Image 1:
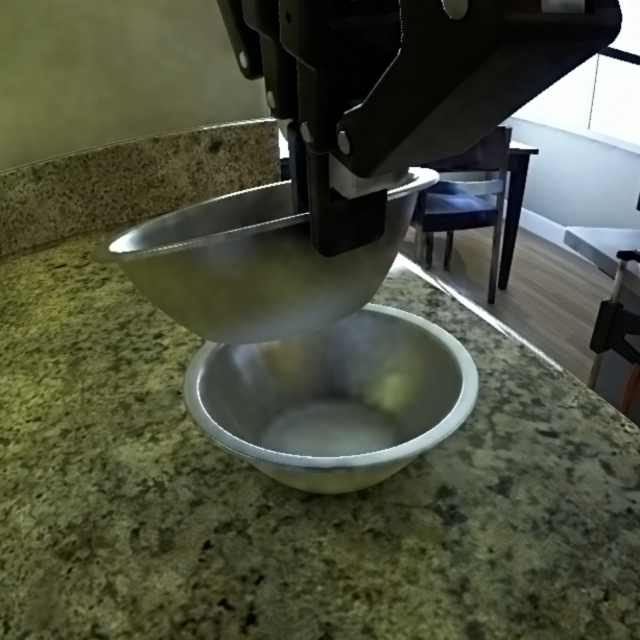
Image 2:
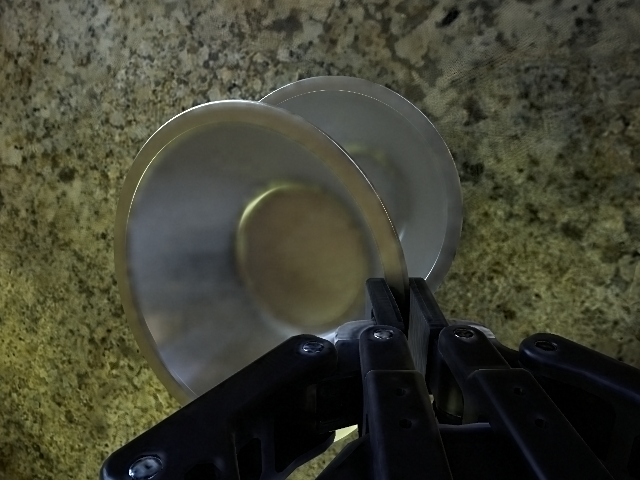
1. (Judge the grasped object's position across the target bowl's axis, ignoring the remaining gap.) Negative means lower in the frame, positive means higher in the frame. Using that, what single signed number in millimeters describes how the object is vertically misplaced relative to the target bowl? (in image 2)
-17.6 mm
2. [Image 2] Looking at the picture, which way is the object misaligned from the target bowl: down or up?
Down
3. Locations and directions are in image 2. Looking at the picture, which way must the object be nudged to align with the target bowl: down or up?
Up
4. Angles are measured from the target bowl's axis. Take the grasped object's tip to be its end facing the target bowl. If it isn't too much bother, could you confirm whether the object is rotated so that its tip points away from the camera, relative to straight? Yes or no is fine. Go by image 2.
No
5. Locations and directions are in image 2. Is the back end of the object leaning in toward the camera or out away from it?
away
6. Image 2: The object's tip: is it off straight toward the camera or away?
Toward, by 13°.
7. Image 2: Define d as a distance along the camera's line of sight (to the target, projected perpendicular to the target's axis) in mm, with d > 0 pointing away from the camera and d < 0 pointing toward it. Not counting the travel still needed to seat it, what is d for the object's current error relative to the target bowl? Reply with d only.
9.2
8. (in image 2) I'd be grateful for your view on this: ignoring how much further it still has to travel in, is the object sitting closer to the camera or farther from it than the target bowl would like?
farther
